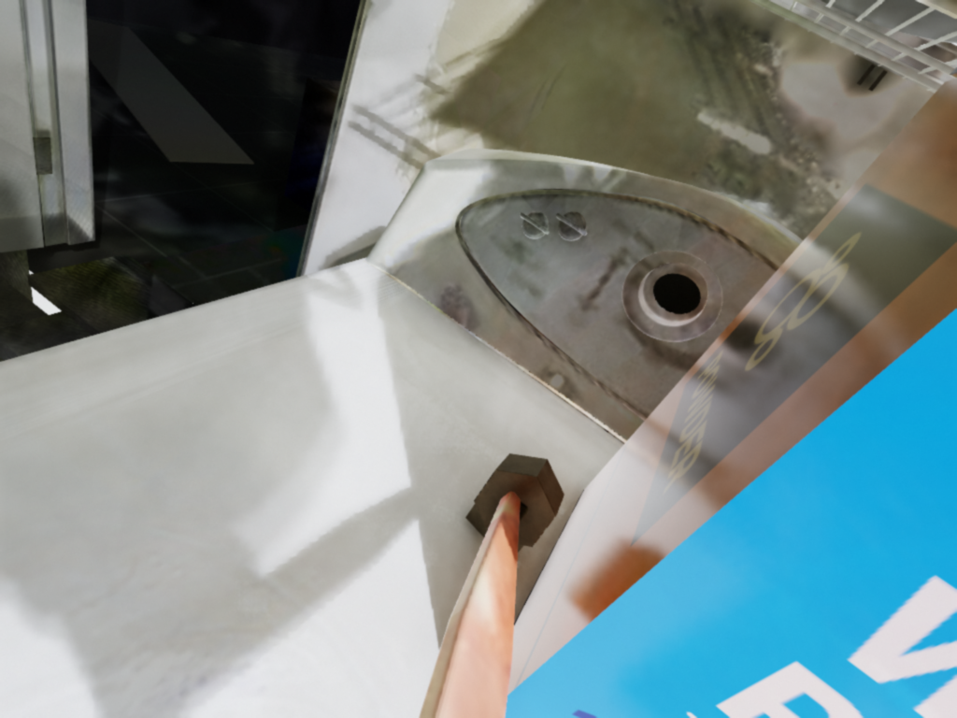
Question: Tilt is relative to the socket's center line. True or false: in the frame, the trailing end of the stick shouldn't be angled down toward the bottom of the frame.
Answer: True
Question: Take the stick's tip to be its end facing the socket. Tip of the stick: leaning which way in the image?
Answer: Left
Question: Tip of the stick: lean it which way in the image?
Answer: Right
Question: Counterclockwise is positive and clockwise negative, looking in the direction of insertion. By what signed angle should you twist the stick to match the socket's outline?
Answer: +15°
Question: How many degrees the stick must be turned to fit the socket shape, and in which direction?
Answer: 15° counterclockwise
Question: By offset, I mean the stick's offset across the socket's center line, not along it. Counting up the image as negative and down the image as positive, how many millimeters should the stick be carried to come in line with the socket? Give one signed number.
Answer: +5.0 mm
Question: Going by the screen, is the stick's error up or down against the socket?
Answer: The error is up on the screen.
